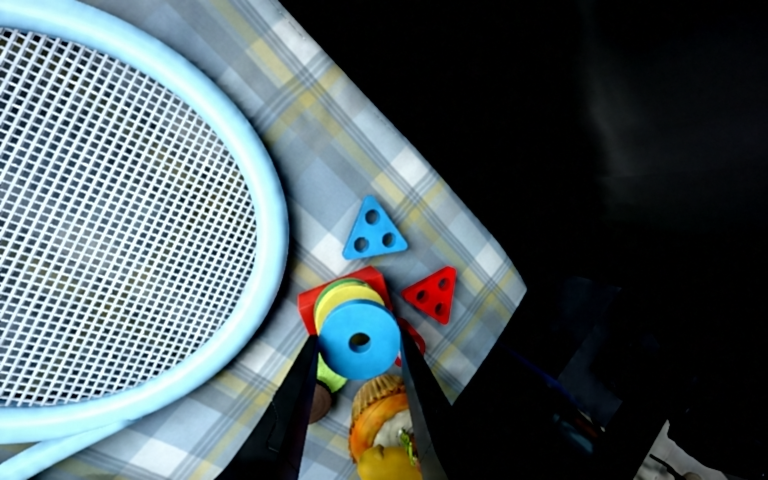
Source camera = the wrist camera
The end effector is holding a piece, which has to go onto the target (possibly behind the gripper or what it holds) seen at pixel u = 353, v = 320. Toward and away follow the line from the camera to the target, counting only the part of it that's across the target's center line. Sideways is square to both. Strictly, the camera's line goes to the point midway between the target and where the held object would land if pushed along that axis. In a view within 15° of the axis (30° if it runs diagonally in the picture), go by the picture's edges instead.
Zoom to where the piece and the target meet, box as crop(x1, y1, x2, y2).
crop(290, 260, 430, 400)
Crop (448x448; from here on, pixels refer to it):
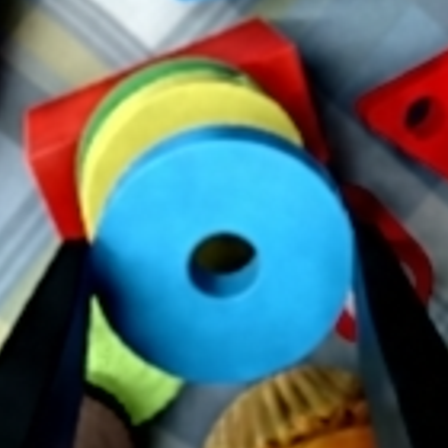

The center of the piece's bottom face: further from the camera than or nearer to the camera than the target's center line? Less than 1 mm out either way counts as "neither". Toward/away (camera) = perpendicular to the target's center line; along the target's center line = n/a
Further

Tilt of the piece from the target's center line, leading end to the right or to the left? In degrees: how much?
Right, 13.3°
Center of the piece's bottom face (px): (224, 241)
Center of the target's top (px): (201, 192)
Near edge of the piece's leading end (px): (176, 131)
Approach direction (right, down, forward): [-0.31, -0.14, 0.94]
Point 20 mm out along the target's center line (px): (225, 243)
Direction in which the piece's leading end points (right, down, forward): [-0.07, -0.16, 0.98]
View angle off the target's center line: 27.6°
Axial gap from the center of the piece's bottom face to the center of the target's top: 16 mm
